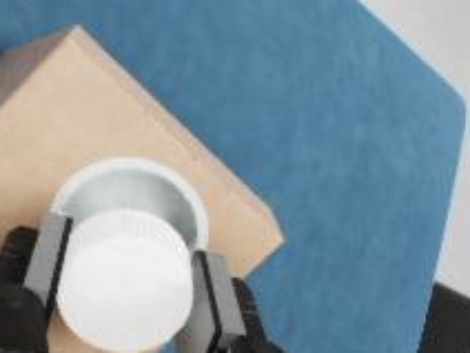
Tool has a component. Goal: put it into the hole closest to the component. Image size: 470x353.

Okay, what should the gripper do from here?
It's lined up and straight, so slide it straight in.

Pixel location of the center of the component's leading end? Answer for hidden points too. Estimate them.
[125, 269]

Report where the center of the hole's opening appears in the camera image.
[127, 233]

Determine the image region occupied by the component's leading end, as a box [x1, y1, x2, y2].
[59, 208, 190, 324]

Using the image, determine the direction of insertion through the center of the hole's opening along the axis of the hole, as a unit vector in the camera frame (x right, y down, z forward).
[-0.06, -0.20, 0.98]

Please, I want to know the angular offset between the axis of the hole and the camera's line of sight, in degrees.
24.8°

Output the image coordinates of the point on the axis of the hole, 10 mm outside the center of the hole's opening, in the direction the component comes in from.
[126, 250]

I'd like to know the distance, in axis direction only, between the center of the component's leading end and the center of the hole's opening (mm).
17.0 mm

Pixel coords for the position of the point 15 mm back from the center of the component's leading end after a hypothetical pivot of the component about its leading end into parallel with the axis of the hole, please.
[122, 299]

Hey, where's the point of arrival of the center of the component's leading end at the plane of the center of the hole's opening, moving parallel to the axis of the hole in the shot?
[127, 239]
